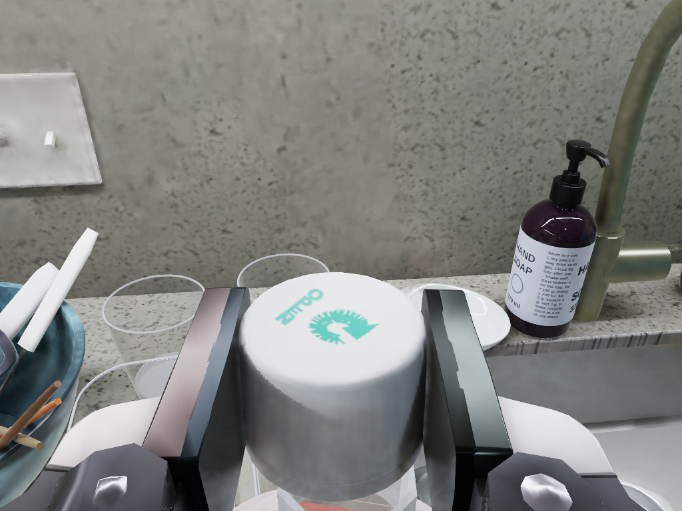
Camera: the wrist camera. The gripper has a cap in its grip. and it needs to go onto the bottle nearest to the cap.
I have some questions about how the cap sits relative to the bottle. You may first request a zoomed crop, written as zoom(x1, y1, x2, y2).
zoom(180, 211, 480, 511)
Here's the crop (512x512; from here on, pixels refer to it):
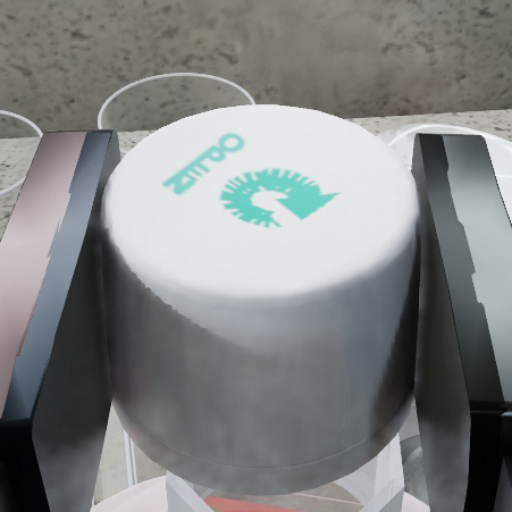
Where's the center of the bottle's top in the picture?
(285, 441)
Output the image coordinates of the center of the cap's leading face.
(263, 359)
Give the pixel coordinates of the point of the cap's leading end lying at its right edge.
(417, 360)
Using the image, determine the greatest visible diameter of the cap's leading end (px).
309 px
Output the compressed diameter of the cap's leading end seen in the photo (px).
242 px
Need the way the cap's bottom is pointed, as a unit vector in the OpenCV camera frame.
[0.00, 0.86, 0.52]
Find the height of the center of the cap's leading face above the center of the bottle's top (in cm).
1.09 cm
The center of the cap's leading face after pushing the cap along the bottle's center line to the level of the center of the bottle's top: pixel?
(263, 426)
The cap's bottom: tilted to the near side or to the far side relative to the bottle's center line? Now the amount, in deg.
Near side, 0.3°
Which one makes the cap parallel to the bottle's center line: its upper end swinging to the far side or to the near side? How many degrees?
Near side, 0.3°
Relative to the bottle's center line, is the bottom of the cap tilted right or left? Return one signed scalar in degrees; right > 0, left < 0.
0.8
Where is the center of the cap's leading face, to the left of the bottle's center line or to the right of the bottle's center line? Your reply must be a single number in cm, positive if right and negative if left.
-0.25
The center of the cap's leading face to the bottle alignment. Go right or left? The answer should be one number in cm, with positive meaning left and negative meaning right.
-0.25
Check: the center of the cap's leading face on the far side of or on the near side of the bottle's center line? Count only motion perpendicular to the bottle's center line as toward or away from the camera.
Far side
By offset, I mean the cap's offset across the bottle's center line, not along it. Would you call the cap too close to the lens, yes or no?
No
